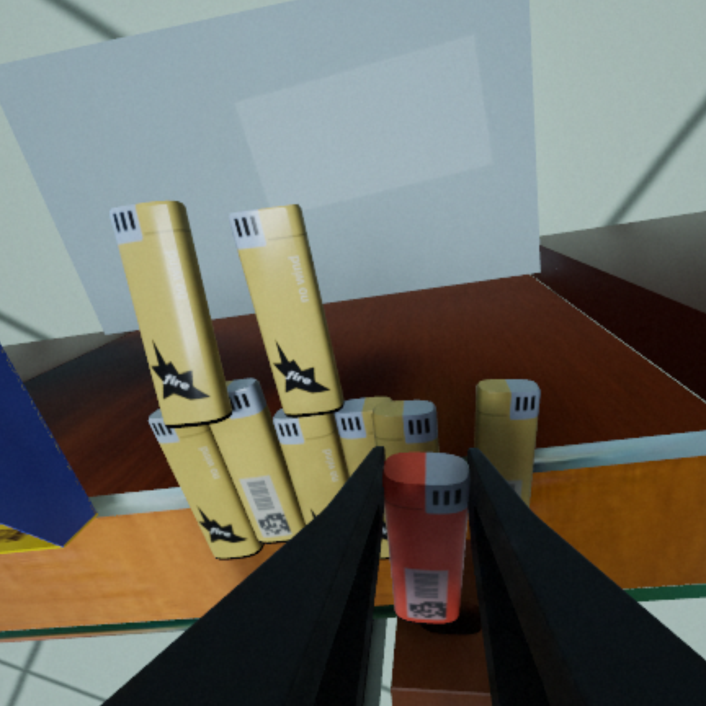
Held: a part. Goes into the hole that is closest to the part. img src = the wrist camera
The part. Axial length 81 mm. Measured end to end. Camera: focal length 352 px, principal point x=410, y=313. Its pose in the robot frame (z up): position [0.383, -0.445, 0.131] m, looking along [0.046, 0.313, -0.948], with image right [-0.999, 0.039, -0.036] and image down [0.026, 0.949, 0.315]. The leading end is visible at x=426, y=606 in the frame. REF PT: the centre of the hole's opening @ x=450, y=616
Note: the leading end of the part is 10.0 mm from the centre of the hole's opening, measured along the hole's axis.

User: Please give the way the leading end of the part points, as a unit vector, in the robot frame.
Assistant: [0.02, 0.98, -0.18]
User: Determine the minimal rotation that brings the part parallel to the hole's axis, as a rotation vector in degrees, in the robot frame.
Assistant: [10, 0, 1]
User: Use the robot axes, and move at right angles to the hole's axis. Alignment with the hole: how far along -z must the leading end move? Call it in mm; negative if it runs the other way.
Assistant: 2.9
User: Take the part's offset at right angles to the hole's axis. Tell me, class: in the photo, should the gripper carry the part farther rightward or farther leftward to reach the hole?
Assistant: It should carry it farther rightward.
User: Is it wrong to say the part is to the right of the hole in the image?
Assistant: Yes
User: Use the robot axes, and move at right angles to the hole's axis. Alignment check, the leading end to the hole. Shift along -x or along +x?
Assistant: -x
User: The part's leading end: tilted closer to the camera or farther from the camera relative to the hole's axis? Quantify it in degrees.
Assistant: 10° farther
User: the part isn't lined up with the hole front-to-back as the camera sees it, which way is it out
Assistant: forward, toward the camera
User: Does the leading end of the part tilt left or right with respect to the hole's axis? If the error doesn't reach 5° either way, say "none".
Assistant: none
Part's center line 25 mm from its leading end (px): x=426, y=573
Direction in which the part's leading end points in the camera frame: [0.03, 0.88, 0.48]
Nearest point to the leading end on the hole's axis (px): x=450, y=599
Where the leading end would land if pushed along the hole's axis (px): x=427, y=624
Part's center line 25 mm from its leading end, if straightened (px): x=425, y=559
